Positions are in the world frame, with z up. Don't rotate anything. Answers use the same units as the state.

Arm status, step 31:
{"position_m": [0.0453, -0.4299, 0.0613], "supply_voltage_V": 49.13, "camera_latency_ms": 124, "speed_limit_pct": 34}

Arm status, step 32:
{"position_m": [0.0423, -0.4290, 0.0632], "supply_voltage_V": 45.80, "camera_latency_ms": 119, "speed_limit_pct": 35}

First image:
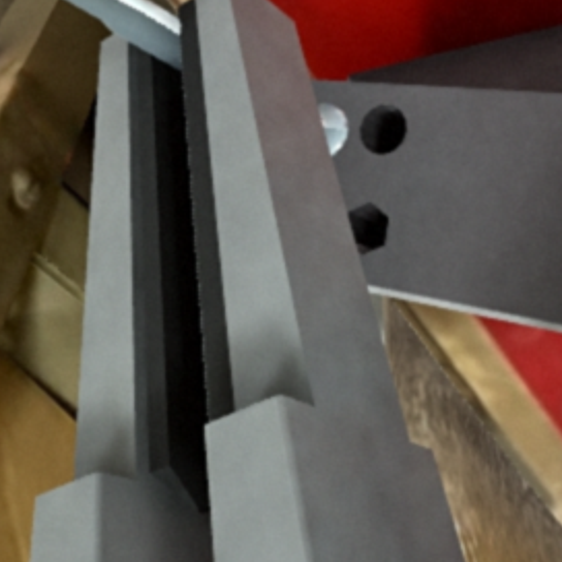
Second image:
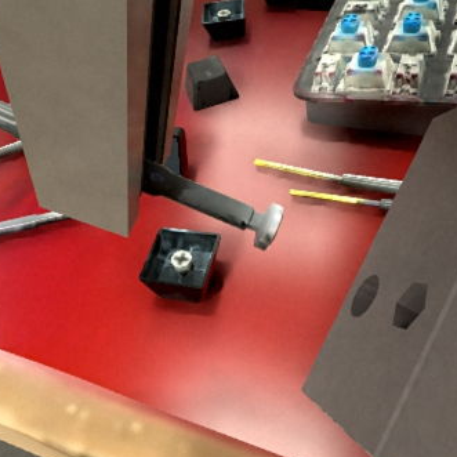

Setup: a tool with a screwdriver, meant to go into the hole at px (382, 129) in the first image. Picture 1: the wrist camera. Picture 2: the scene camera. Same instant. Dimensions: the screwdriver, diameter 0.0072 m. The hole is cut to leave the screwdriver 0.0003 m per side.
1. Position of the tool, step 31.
[0.0453, -0.4299, 0.0613]

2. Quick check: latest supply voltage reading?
45.80 V
